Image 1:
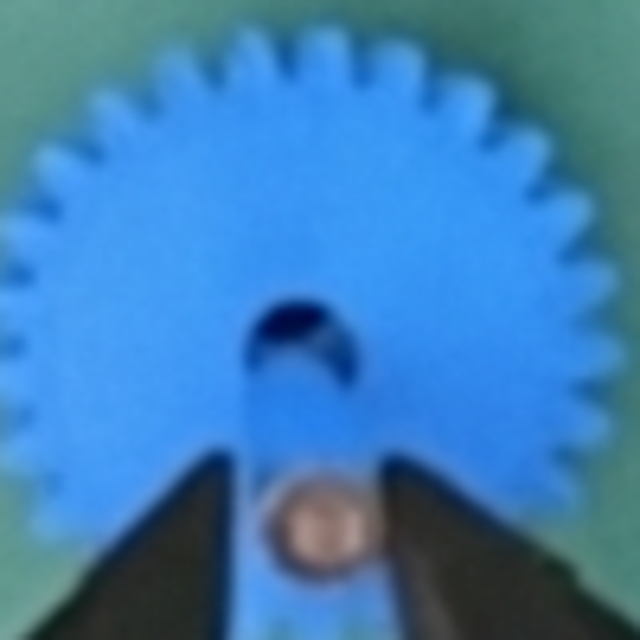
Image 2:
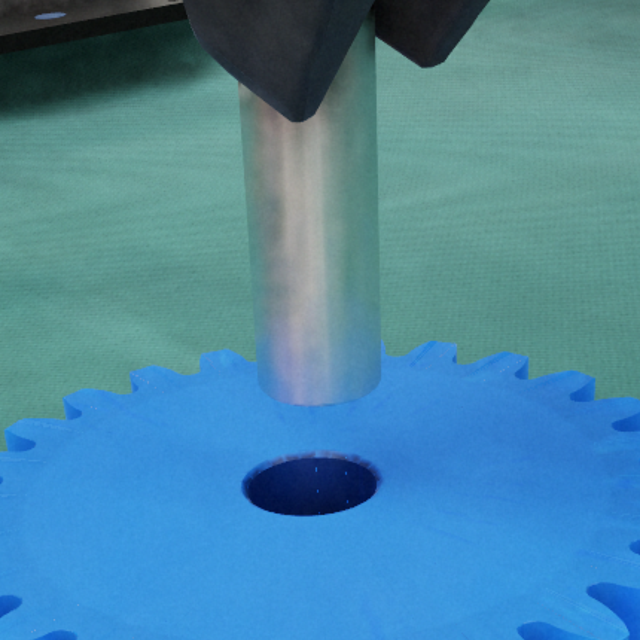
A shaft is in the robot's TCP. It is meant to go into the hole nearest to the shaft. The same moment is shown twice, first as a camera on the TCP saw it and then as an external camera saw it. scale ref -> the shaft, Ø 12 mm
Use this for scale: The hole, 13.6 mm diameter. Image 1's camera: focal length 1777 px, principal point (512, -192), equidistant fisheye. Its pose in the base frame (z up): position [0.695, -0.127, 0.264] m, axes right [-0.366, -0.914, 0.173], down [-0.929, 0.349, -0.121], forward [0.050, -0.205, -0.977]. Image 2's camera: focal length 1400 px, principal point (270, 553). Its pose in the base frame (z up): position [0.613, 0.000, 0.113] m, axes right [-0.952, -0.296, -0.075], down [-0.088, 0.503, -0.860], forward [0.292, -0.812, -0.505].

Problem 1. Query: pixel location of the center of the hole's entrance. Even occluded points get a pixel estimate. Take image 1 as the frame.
(302, 355)
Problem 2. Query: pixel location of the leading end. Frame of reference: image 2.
(319, 382)
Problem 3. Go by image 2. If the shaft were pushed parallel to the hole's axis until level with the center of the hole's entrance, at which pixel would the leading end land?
(327, 497)
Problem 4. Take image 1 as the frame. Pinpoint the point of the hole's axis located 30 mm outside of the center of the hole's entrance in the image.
(318, 406)
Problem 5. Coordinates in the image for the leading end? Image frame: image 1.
(292, 403)
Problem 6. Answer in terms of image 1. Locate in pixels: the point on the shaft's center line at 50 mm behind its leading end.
(324, 530)
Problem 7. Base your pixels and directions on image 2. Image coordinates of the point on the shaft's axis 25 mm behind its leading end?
(308, 122)
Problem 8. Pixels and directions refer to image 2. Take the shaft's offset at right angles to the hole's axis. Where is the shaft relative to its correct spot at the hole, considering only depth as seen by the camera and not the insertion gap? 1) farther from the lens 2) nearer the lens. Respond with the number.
2
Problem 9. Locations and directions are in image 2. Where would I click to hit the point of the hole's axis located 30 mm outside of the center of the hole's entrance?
(292, 197)
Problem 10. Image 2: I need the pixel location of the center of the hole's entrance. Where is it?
(311, 481)
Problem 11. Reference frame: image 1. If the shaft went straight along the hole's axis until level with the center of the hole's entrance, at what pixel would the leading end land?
(287, 382)
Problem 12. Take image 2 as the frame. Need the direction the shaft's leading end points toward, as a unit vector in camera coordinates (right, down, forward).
[0.06, 0.86, 0.52]
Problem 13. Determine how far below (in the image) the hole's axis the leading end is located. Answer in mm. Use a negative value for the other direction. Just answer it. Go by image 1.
3.5
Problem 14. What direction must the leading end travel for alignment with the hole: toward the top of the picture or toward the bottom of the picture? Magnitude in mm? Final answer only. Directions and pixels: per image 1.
Up, 3.5 mm
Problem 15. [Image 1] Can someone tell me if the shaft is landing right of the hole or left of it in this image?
It's landing left of it.
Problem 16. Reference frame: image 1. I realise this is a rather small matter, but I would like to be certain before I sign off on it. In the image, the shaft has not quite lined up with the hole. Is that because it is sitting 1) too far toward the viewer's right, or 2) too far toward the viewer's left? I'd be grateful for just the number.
2
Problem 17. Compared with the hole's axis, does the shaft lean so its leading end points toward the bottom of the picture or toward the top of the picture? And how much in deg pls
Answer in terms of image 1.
Up, 1°
